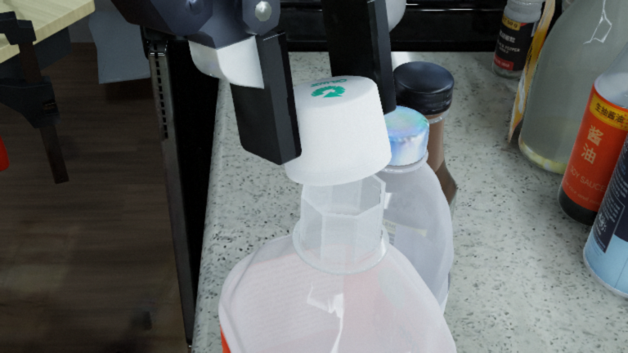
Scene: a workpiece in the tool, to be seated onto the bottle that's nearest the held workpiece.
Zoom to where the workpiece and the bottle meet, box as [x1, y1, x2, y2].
[240, 40, 450, 250]
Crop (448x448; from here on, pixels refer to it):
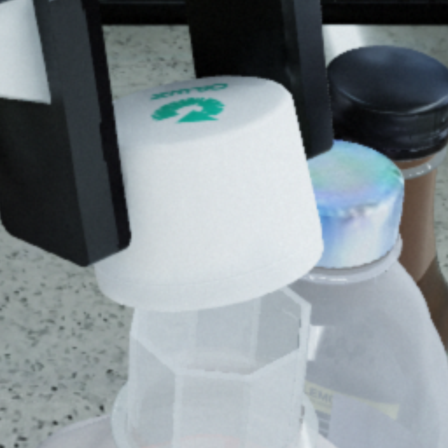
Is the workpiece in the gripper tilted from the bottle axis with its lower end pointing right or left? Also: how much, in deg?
right, 13 deg
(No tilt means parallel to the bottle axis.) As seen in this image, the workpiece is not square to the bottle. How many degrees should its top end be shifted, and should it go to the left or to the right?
13 degrees, to the right
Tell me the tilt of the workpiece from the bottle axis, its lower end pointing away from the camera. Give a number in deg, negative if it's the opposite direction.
-15
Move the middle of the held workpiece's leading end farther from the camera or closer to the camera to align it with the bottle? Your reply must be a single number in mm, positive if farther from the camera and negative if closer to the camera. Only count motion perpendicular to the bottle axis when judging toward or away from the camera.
-0.1
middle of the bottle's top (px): (221, 319)
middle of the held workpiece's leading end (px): (209, 262)
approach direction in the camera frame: [-0.03, 0.77, 0.63]
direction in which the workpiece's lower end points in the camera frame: [0.18, 0.90, 0.40]
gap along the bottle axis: 10.4 mm
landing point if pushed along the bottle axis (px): (206, 317)
